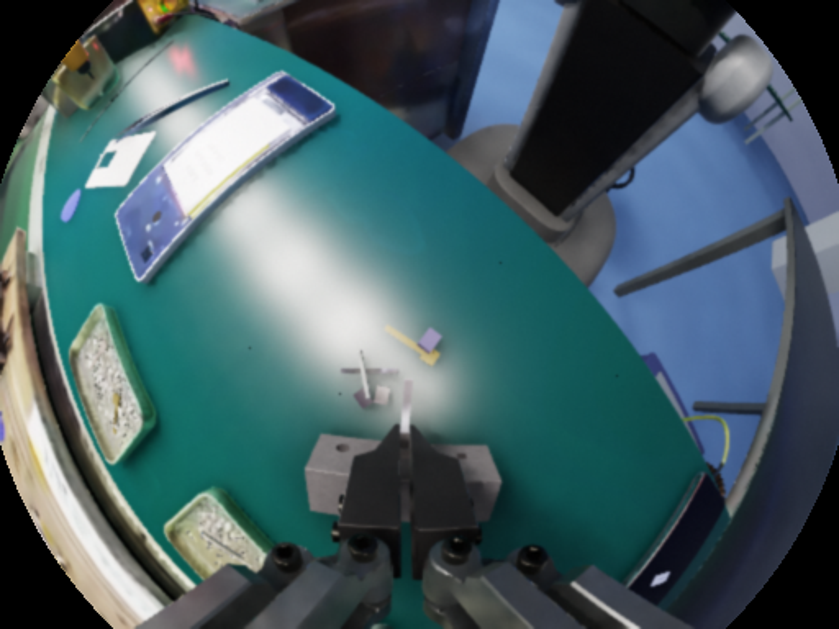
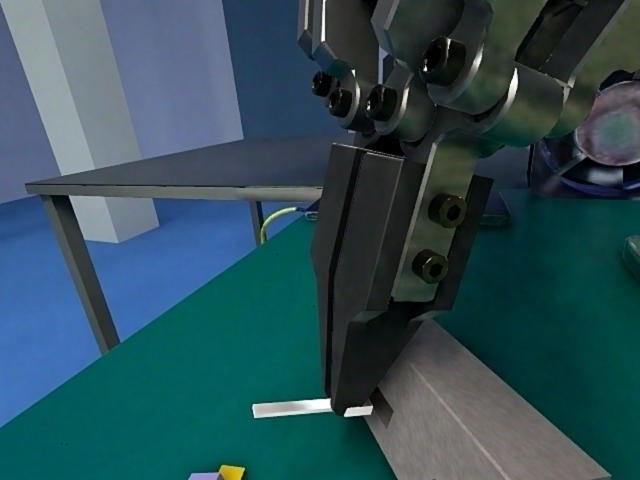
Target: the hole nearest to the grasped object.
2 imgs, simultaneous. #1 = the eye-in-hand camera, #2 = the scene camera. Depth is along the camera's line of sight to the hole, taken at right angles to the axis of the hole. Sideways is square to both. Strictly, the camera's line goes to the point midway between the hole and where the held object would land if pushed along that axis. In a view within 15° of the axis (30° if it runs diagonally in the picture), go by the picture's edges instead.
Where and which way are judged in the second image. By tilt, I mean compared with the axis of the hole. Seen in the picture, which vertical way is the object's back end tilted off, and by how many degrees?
Down, 2°
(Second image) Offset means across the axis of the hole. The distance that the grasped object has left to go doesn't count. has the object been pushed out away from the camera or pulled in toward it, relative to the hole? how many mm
pulled in toward the camera, 1.4 mm
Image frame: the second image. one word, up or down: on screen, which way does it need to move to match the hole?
down
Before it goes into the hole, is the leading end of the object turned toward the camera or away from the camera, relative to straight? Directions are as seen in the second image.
toward
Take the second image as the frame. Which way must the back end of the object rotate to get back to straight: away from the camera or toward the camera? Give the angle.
Toward the camera, 2°
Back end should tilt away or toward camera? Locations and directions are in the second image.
toward
